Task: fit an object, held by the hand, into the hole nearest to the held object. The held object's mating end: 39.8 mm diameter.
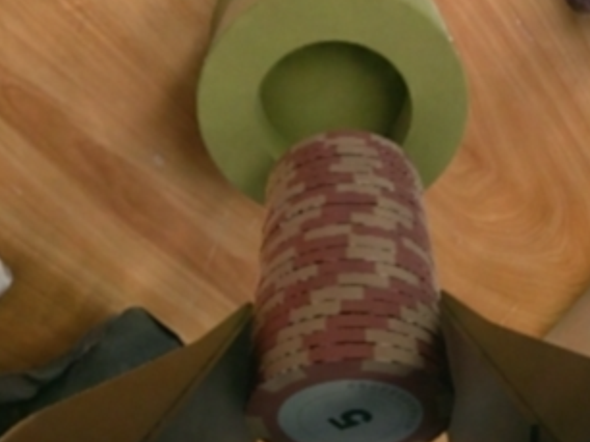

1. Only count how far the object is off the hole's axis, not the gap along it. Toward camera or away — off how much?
16.8 mm away from the camera.
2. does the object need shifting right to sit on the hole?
no
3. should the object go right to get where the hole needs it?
no
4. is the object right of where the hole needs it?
yes
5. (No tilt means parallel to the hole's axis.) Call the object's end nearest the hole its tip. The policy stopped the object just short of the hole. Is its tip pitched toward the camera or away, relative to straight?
Its tip is pitched toward the camera.
